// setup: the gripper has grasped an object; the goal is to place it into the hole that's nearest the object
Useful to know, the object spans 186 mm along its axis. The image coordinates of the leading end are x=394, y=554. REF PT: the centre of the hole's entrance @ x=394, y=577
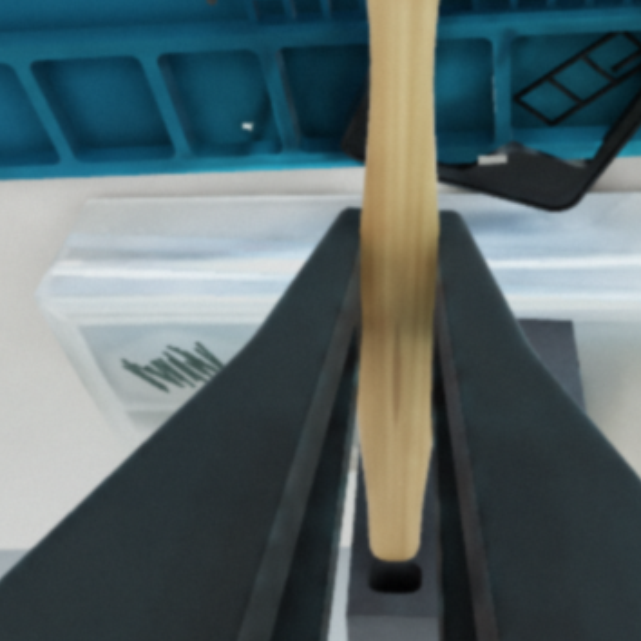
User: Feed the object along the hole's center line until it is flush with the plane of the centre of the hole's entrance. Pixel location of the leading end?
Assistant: x=393, y=564

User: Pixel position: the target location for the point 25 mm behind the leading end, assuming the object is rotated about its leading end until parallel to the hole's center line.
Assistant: x=397, y=505

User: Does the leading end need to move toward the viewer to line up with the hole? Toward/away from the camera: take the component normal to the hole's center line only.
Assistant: Yes

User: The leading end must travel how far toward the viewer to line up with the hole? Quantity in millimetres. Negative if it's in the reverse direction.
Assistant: 2.2

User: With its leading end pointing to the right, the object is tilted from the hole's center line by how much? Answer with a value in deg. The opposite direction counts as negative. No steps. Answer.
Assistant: 0.9

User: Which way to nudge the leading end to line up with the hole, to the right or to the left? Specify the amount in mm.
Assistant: Right, 0.4 mm

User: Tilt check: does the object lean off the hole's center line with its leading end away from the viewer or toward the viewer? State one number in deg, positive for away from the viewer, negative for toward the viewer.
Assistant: -1.0
